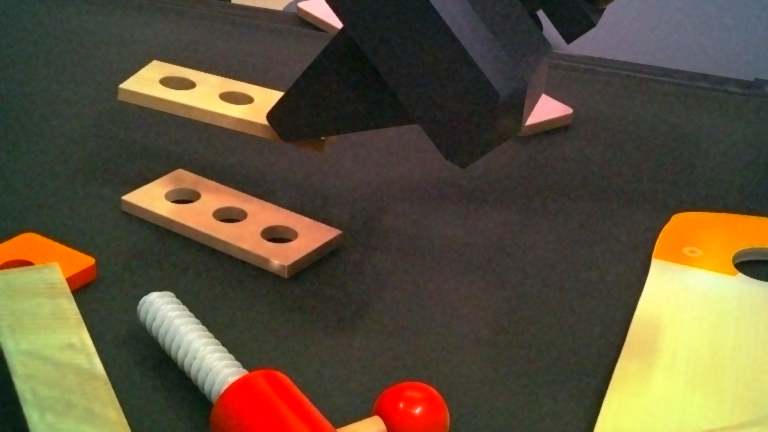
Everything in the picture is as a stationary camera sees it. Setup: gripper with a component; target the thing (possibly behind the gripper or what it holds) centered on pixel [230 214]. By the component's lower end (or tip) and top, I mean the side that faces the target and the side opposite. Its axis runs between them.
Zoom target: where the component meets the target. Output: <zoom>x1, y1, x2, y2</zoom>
<zoom>0, 12, 420, 432</zoom>
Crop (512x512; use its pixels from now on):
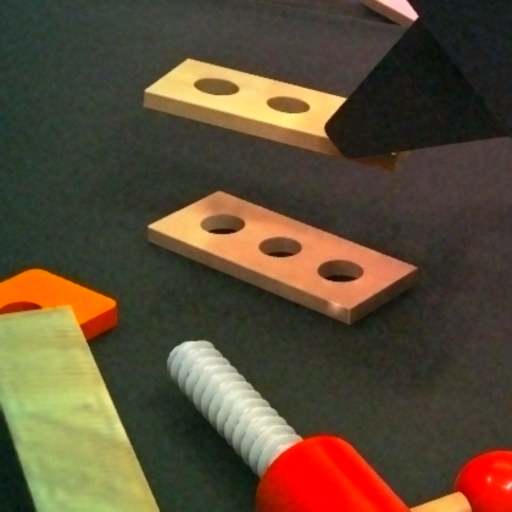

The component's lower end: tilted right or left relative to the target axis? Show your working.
Lower end at [286, 121]
10 mm back along its center line: [290, 86]
If it were straight, that would be at [286, 87]
The difference has a component of 3.9 px right
At about 3.8 px/mm, that's 3.9 / 3.8 = 1.0 mm
Its top leans asin(1.0 / 10) = 6° that way, so its lower end points left
Final answer: Left

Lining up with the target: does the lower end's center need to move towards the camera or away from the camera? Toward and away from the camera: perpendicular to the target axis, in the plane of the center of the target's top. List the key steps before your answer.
Lower end at [286, 121], target at [281, 246]
Gap along the axis ≈ 30.4 mm
Pushed straight on, it lands at [284, 223]
Its miss has a component of 23.2 px away from the camera
Scale that way ≈ 1.71 px/mm
Offset = 23.2 / 1.71 = 13.6 mm
Final answer: Towards

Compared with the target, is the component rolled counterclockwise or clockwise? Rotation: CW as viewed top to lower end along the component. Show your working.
Across its lower end, its midline runs from [164, 90] to [410, 153]
Matched to the target, that would run from [188, 79] to [390, 166]
So it's rolled about 19° counterclockwise
Final answer: Counterclockwise

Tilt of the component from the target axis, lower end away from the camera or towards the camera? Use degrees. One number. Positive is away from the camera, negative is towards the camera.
-2
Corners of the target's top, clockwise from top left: [144, 225], [218, 189], [420, 267], [350, 310]
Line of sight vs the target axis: 62 degrees
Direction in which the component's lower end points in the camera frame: [-0.15, 0.89, 0.43]
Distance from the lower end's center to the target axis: 13.6 mm
